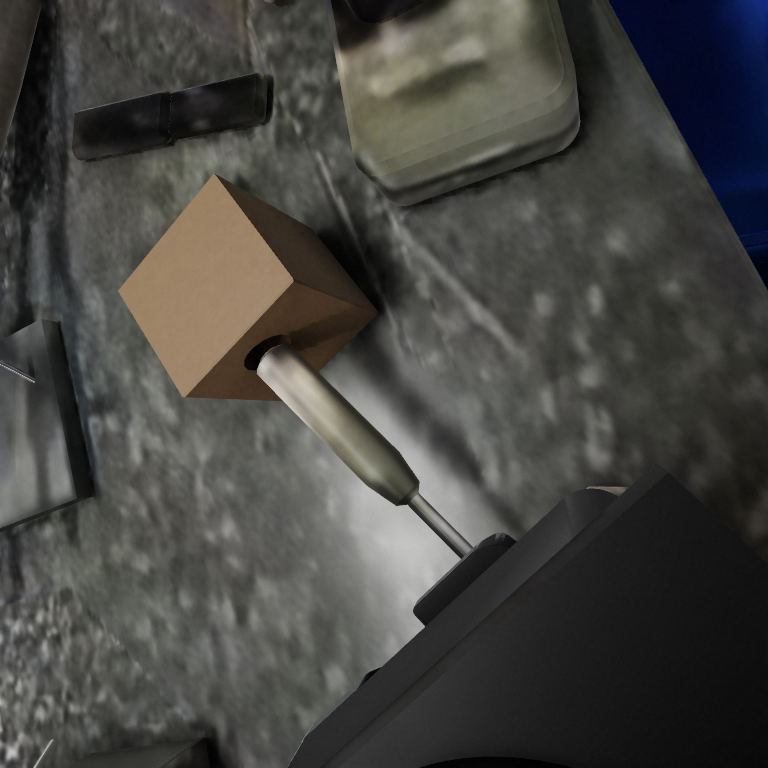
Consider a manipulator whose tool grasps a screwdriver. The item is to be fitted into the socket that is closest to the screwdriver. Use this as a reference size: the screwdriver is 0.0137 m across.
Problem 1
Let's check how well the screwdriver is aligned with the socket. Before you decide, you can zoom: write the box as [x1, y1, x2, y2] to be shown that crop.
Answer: [210, 280, 400, 470]
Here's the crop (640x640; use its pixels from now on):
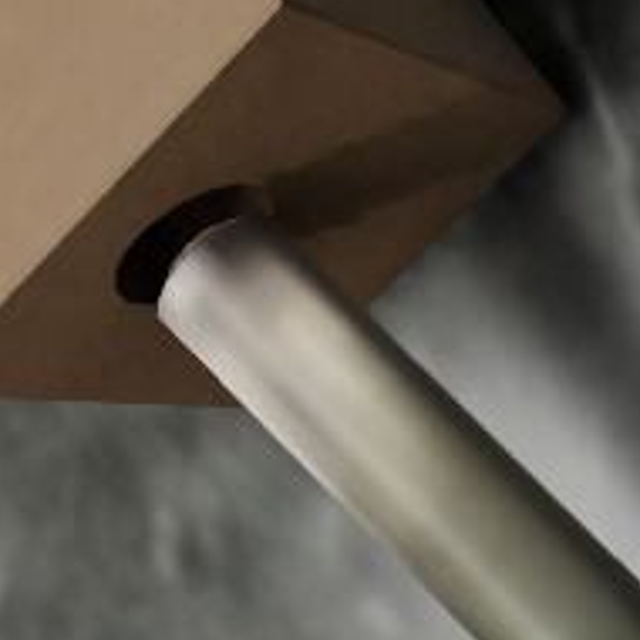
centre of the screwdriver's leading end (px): [201, 254]
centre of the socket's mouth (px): [195, 245]
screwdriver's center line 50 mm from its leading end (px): [581, 634]
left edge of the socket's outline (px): [118, 296]
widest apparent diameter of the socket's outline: 182 px
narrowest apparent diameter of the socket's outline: 83 px
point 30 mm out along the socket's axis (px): [368, 497]
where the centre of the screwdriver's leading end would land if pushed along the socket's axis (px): [195, 245]
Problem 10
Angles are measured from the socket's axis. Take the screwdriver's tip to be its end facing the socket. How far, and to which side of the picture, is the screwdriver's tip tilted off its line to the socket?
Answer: 10° to the left
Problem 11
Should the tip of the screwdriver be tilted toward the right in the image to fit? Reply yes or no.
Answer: yes
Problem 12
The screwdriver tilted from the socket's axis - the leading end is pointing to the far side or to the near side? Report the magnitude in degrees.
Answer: near side, 4 degrees
